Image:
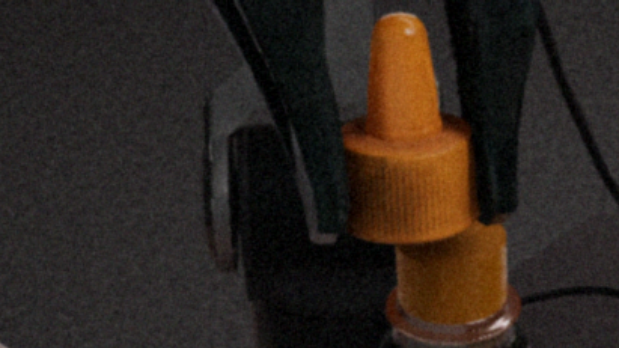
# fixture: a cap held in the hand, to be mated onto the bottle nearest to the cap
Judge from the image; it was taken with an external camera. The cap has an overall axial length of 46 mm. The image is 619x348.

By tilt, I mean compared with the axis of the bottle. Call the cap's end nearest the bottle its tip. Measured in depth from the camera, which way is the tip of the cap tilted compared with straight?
Toward the camera
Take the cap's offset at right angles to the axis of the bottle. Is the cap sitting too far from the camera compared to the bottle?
No
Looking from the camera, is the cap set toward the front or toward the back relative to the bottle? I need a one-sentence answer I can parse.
It is set toward the front.
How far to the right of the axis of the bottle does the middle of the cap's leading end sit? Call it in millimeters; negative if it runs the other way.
-9
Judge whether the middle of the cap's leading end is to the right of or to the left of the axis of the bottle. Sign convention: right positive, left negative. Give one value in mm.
-9
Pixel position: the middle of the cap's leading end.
(408,215)
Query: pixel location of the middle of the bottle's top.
(450,236)
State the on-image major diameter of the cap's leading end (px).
144 px
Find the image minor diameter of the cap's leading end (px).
57 px
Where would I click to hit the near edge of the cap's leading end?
(408,245)
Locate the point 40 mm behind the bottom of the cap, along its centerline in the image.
(400,41)
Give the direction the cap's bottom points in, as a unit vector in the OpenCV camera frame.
[0.05, 0.92, 0.40]
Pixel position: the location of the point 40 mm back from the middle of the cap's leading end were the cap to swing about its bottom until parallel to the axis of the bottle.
(402,51)
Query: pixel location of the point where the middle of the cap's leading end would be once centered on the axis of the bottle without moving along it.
(449,189)
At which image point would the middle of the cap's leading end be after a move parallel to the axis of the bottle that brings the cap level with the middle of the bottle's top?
(410,262)
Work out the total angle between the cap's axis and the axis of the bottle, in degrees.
7.5°
